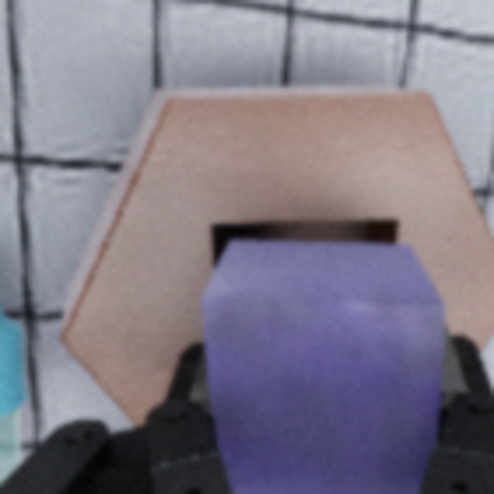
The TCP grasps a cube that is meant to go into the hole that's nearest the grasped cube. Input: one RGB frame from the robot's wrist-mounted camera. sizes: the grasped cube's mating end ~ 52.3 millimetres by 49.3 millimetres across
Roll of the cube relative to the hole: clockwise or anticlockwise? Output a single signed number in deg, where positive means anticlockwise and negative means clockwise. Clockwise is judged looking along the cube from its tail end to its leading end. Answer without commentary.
0
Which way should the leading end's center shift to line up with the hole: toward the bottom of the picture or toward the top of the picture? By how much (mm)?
0.0 mm
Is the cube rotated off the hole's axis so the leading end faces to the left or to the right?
Right
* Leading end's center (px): (321, 330)
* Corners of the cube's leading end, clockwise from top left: (228, 240), (412, 239), (405, 412), (239, 413)
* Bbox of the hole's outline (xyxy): [208, 212, 399, 414]
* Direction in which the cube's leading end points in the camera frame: [0.02, -0.41, 0.91]
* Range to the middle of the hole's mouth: 20.6 cm
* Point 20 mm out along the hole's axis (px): (327, 340)
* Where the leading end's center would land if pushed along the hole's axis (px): (309, 315)
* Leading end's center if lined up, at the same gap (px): (320, 331)
